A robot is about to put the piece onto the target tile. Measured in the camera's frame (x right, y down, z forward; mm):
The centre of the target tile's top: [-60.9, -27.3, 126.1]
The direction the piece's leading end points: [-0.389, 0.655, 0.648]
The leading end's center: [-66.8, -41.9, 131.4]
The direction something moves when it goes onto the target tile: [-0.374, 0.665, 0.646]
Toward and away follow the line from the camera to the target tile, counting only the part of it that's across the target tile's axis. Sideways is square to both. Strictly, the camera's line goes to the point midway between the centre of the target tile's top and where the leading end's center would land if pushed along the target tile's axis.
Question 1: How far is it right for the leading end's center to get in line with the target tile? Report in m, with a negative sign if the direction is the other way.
0.0037

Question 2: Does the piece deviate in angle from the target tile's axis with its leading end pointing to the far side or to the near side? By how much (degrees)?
Far side, 1°

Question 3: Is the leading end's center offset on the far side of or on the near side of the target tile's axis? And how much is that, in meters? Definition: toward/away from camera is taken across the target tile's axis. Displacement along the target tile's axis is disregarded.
Far side, 0.0157 m

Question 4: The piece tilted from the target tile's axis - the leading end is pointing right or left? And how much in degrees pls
Left, 1°
